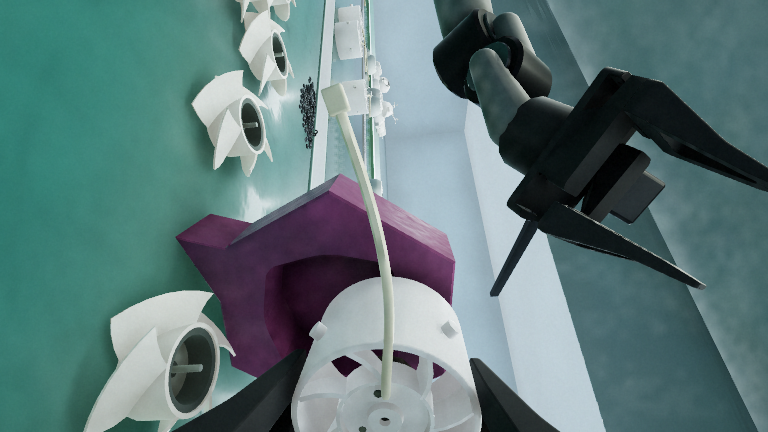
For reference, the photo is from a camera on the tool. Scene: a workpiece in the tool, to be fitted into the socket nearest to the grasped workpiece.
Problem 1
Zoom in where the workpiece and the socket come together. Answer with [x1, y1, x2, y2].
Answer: [180, 22, 590, 432]
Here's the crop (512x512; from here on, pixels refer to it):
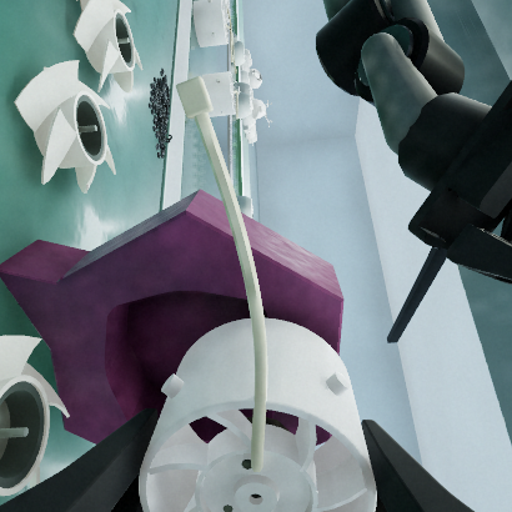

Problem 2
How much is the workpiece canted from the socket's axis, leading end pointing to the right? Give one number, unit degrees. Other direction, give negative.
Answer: 1

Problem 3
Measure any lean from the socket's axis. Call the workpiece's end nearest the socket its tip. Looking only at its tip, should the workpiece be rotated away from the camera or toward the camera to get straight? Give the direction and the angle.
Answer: Toward the camera, 2°

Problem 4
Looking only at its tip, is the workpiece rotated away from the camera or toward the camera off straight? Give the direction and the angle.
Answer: Away from the camera, 2°

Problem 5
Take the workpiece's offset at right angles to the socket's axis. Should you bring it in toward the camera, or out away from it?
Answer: In toward the camera

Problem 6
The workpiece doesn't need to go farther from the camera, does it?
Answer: No, it doesn't.
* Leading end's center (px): (262, 397)
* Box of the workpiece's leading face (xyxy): [175, 317, 351, 467]
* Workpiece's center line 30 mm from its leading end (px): (256, 486)
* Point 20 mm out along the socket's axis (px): (179, 420)
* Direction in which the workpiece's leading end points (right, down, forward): [0.06, -0.31, 0.95]
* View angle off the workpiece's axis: 38 degrees
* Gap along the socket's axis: 5.4 mm
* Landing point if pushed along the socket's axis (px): (262, 384)
